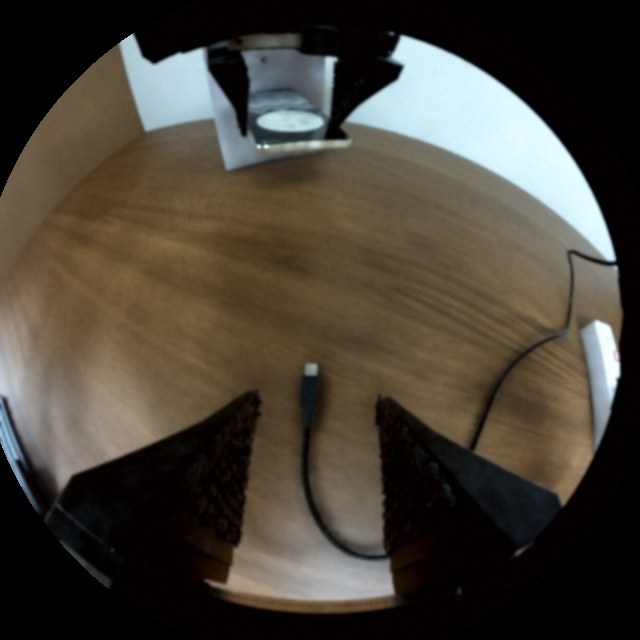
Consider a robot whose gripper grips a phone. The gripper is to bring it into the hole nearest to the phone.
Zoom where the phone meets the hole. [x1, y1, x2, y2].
[190, 50, 330, 190]
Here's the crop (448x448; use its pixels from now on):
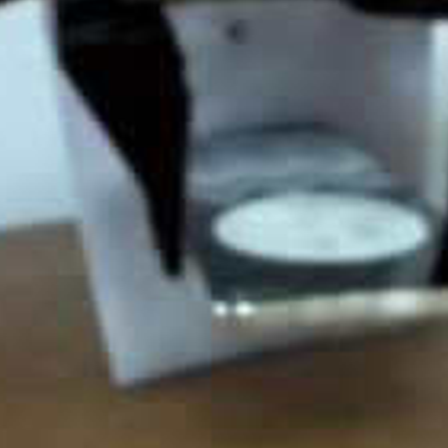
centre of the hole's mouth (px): (245, 141)
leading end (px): (241, 141)
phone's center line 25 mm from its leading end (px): (253, 155)
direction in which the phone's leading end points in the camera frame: [-0.34, -0.89, 0.31]
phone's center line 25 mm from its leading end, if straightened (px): (254, 148)
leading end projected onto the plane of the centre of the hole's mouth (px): (241, 141)
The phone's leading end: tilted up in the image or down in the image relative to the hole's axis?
up
